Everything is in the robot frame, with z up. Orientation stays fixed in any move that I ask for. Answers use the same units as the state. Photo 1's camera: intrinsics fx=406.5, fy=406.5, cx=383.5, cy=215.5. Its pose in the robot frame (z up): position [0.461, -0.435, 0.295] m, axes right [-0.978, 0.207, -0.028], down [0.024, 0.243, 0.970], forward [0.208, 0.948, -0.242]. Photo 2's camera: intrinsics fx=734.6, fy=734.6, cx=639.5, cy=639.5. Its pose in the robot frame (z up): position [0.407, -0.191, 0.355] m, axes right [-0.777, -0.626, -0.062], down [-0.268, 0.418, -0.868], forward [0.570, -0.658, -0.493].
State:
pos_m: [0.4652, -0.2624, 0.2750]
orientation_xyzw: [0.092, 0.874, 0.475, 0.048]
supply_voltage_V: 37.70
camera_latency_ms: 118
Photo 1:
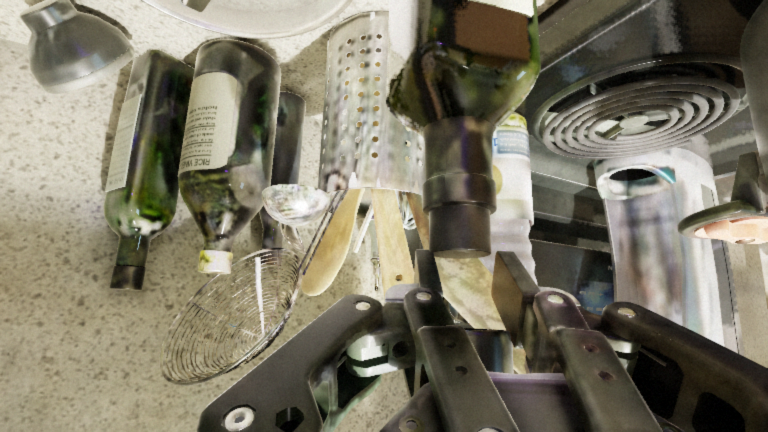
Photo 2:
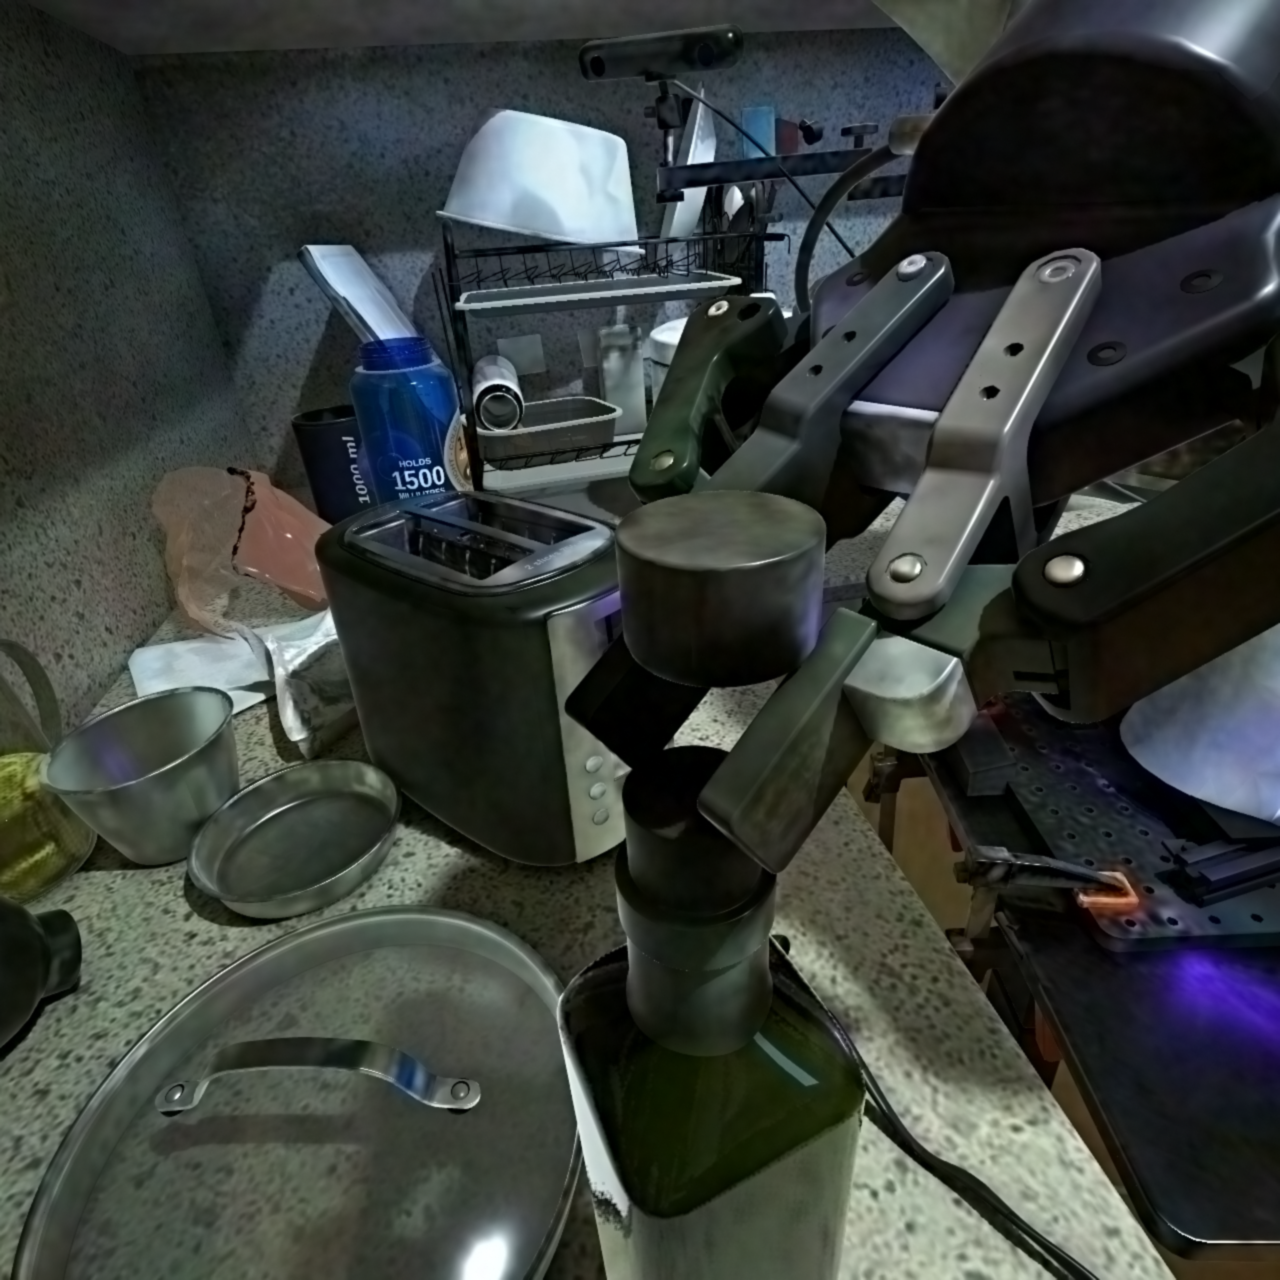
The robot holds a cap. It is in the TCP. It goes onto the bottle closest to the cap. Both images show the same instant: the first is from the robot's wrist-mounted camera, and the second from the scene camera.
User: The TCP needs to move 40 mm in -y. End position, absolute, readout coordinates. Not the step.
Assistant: [0.4652, -0.3024, 0.2750]
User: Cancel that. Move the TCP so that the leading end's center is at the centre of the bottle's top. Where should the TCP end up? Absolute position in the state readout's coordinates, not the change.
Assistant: [0.4683, -0.2578, 0.2463]
